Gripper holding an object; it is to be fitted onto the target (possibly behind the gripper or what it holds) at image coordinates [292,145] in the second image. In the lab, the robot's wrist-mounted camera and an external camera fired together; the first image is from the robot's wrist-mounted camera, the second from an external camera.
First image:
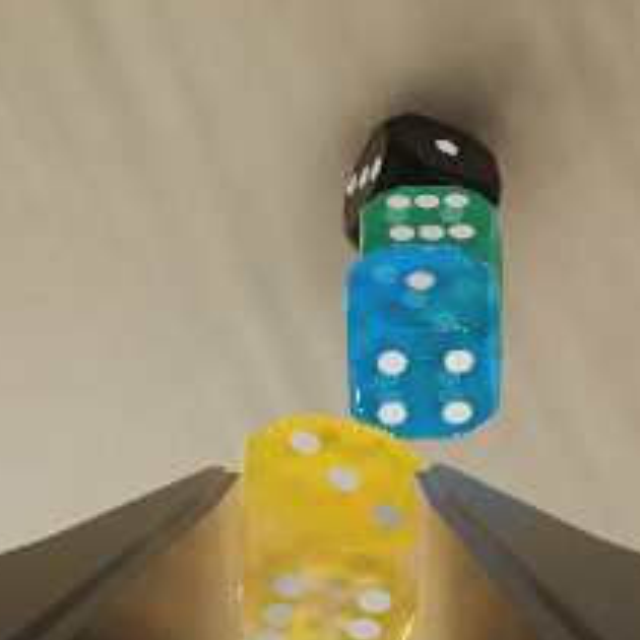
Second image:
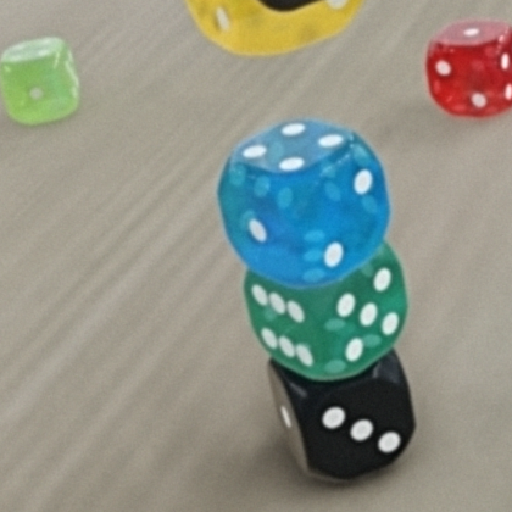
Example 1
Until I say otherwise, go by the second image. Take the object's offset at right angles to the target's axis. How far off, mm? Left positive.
-1.2 mm

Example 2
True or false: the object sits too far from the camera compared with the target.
False

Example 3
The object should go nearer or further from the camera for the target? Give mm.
Further, 11.0 mm.
